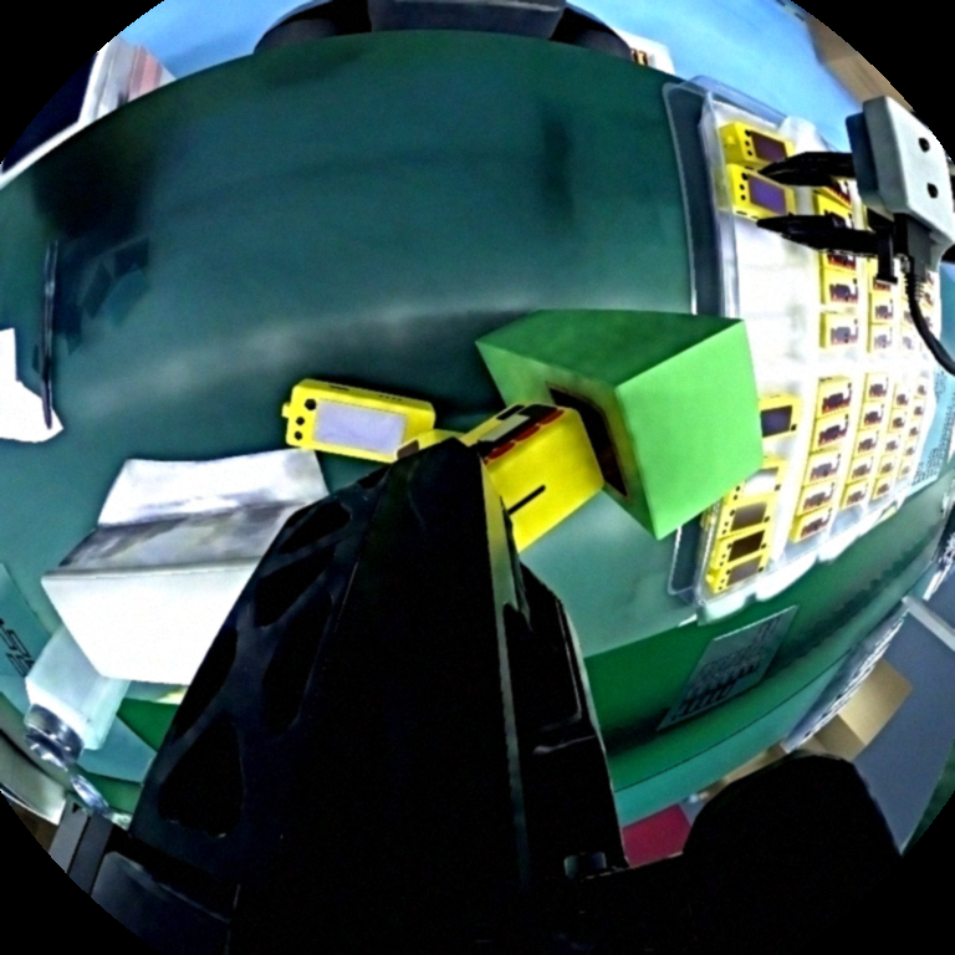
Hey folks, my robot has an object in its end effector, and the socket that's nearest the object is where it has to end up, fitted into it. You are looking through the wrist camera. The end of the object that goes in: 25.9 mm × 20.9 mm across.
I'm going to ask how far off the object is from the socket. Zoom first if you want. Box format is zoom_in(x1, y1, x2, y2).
zoom_in(420, 270, 680, 530)
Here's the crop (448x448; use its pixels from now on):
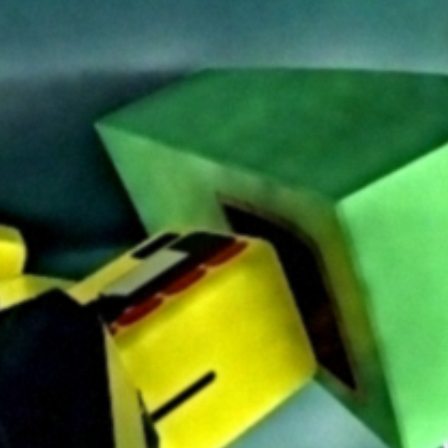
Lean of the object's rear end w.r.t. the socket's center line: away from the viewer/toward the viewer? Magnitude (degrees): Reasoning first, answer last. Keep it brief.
If it were straight, the object would be seen about 77° from end-on
It's seen about 65° from end-on
Its rear end leans 77 - 65 = 12° toward the viewer, so its leading end points away from the viewer
Answer: 12° toward
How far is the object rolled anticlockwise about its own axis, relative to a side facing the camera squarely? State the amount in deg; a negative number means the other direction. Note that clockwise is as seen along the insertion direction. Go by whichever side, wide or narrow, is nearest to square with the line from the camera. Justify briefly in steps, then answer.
Across its leading end, its midline runs from [219, 227] to [269, 348]
Square to the camera, that would run from [204, 231] to [286, 349]
So it's rolled about 27° clockwise
Answer: -27
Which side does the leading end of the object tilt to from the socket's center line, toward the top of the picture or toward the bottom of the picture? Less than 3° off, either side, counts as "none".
up
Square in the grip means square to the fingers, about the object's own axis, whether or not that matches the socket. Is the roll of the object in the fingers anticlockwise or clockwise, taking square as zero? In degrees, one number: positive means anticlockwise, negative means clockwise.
-1
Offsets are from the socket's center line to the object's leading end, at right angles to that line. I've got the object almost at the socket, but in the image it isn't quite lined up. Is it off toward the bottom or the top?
top
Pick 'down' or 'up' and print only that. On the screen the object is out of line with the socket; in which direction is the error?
up
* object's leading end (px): [245, 290]
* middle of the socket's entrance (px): [286, 289]
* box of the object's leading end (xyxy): [173, 221, 326, 371]
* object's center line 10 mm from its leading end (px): [190, 328]
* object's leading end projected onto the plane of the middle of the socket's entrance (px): [277, 273]
